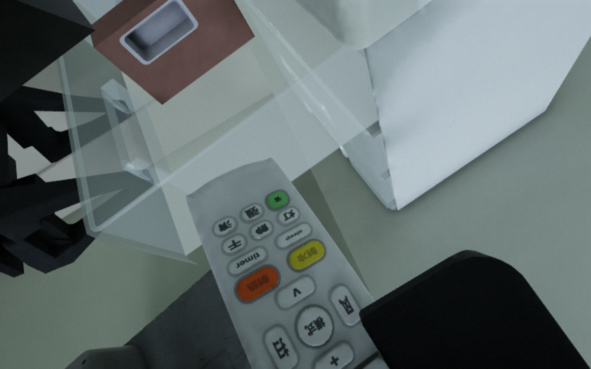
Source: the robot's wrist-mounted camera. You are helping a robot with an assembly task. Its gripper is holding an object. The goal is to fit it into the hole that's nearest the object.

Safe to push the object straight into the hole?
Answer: Not yet. Swing the object's back end 3° left and 14° closer to the camera, pivoting on its leading end. Turn it 24° counterclockwise, as seen from its back end. Shift the object 0.8 mm right and 5.2 mm farther from the camera. Then slide it straight in.
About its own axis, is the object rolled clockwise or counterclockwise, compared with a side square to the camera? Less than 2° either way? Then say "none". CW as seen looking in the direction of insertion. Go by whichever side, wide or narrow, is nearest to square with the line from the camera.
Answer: clockwise
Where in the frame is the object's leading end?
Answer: [229, 179]
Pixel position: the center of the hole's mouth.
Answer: [160, 32]
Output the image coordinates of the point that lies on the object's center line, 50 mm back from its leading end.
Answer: [288, 286]
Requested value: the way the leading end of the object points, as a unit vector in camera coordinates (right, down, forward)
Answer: [-0.50, -0.82, 0.27]
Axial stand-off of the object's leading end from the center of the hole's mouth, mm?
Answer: 133.7 mm
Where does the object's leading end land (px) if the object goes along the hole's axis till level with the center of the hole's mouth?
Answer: [155, 25]
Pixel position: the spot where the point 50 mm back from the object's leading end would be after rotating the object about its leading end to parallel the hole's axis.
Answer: [280, 285]
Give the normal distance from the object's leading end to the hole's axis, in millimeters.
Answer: 5.2 mm
